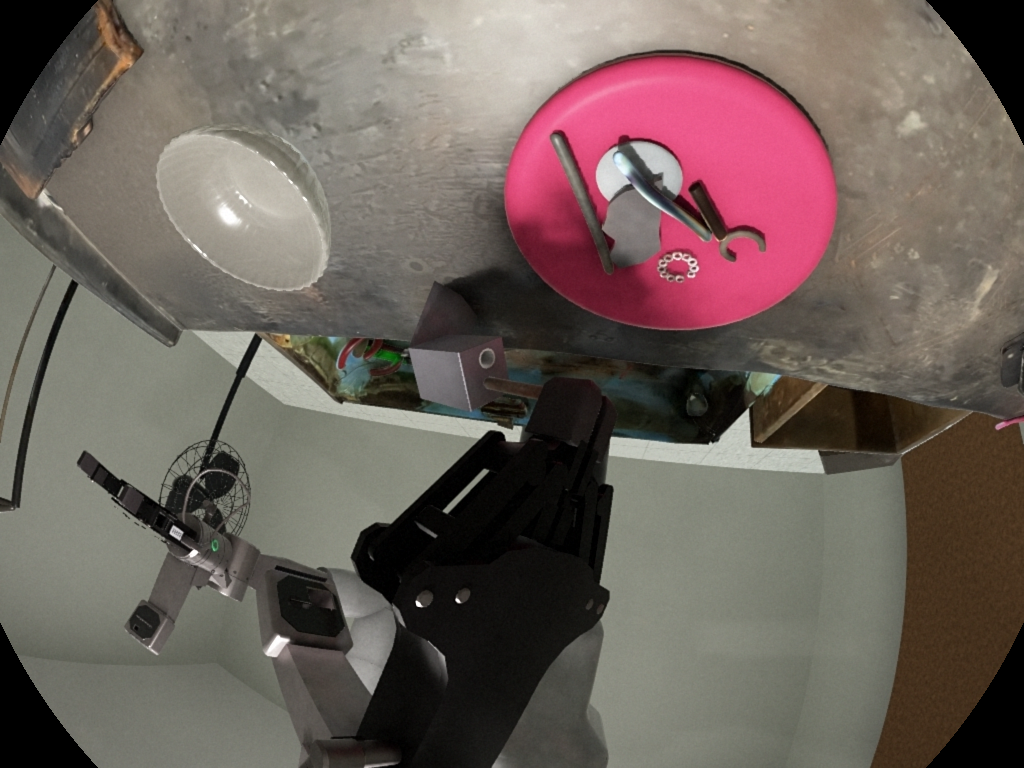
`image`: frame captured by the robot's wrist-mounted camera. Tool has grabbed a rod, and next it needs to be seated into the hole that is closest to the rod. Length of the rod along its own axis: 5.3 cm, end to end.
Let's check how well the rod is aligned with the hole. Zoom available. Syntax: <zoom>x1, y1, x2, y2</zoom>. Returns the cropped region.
<zoom>440, 330, 560, 450</zoom>
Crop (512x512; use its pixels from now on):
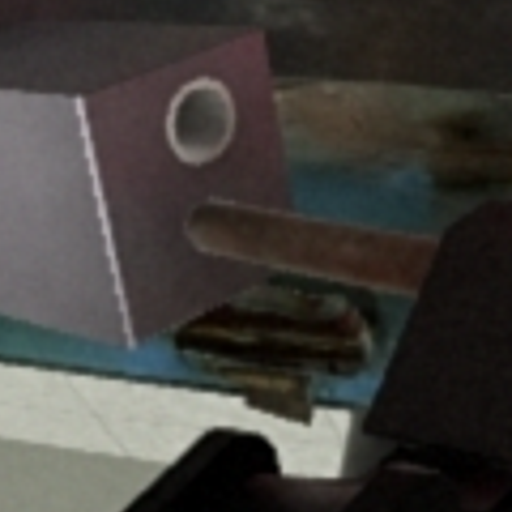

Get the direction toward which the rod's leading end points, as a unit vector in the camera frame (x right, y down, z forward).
[-0.70, -0.12, 0.70]

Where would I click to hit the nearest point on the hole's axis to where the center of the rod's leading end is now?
(214, 122)

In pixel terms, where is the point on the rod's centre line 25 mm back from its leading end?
(393, 257)

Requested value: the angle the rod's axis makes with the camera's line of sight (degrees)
41°

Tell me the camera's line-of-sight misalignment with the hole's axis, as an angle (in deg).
41°

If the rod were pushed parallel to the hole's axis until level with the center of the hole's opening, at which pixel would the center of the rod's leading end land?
(181, 220)

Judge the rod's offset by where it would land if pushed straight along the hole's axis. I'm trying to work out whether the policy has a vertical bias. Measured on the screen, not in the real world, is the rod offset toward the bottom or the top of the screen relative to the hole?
Bottom

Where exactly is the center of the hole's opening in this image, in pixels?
(201, 121)

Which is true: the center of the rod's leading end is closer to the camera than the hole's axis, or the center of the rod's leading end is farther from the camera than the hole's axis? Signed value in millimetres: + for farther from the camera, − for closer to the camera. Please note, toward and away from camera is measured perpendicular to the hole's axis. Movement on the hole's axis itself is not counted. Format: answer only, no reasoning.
-1

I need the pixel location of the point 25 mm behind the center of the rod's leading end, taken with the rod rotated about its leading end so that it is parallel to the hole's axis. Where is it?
(394, 257)

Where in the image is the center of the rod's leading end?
(194, 222)
